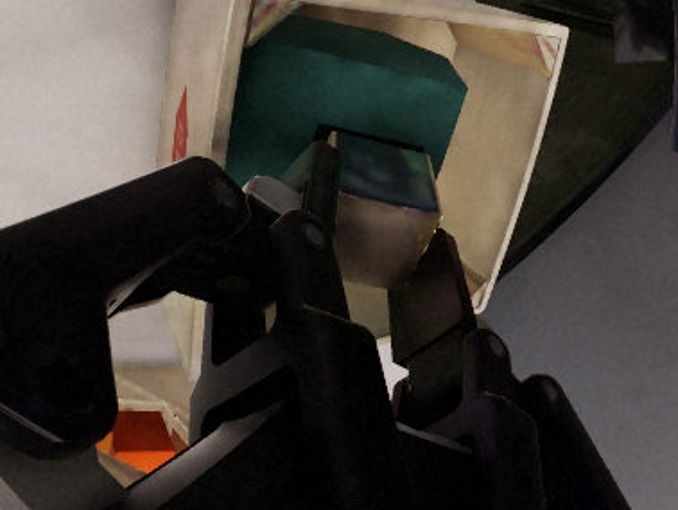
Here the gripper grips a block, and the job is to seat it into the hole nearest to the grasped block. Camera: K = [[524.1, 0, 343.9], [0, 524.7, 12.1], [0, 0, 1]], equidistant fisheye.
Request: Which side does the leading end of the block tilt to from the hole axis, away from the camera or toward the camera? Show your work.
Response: Leading end at (365, 182)
20 mm back along its center line: (367, 227)
If it were straight, that would be at (367, 219)
The difference has a component of 8.2 px away from the camera
At about 3.18 px/mm, that's 8.2 / 3.18 = 2.6 mm
Its tail end leans asin(2.6 / 20) = 7° that way, so its leading end points toward the camera
=> Toward
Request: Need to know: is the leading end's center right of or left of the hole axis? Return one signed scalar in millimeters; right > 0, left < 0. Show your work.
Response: Leading end at (365, 182), hole at (358, 182)
Gap along the axis ≈ 4.2 mm
Pushed straight in, it lands at (365, 175)
Its miss has a component of 7.6 px right
Scale that way ≈ 3.36 px/mm
Offset = 7.6 / 3.36 = 2.3 mm
=> 2.3
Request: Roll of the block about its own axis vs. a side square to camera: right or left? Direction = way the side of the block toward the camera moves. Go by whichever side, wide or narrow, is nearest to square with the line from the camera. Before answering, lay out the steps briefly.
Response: Across its leading end, its midline runs from (317, 170) to (412, 193)
Square to the camera, that would run from (315, 183) to (415, 179)
So it's rolled about 20° right
=> Right
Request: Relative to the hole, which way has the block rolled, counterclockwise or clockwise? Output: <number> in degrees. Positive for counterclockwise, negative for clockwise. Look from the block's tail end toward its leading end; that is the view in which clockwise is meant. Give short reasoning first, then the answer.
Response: Across its leading end, its midline runs from (317, 170) to (412, 193)
Matched to the hole, that would run from (317, 171) to (413, 191)
So it's rolled about 2° clockwise
=> -2
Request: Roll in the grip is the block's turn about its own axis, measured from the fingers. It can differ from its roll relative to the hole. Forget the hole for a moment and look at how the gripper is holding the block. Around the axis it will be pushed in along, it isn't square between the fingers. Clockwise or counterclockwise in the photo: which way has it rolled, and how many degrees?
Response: counterclockwise, 25 degrees
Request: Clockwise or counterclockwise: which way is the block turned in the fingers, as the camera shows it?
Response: counterclockwise
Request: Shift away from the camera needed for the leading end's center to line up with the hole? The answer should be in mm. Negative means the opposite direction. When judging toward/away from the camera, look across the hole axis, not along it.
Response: 2.2
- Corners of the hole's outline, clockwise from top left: (318, 122), (425, 147), (394, 235), (294, 213)
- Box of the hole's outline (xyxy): [294, 122, 425, 235]
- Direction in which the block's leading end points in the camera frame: [0.01, -0.30, 0.95]
